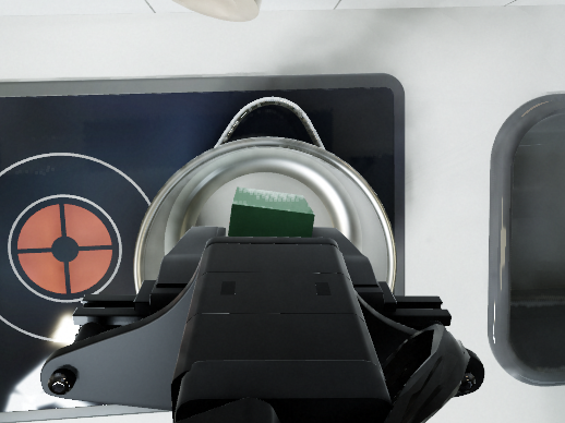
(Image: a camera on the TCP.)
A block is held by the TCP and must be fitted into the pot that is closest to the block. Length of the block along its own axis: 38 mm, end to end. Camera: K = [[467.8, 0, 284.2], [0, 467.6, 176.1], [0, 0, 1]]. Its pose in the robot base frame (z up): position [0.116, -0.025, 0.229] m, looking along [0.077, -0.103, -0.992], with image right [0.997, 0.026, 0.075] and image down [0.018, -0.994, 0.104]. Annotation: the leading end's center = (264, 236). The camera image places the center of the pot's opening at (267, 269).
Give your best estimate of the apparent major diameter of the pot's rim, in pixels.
251 px

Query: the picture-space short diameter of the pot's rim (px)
242 px

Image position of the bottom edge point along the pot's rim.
(268, 388)

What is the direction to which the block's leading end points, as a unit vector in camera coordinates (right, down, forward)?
[-0.06, -0.12, 0.99]

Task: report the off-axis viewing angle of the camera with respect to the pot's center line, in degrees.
17°

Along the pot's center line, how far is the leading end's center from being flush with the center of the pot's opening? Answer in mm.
28.7 mm

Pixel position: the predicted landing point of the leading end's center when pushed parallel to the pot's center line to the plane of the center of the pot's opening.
(262, 221)

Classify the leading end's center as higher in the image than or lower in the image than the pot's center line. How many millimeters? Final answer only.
Higher, 22.5 mm

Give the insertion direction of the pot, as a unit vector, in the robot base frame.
[0.00, 0.00, -1.00]

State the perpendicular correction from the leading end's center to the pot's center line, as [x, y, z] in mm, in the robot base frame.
[3.2, -22.4, 0.0]

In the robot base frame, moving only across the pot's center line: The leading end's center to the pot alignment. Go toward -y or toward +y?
-y

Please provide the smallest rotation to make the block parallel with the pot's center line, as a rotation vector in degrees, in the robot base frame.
[-1, 1, 0]
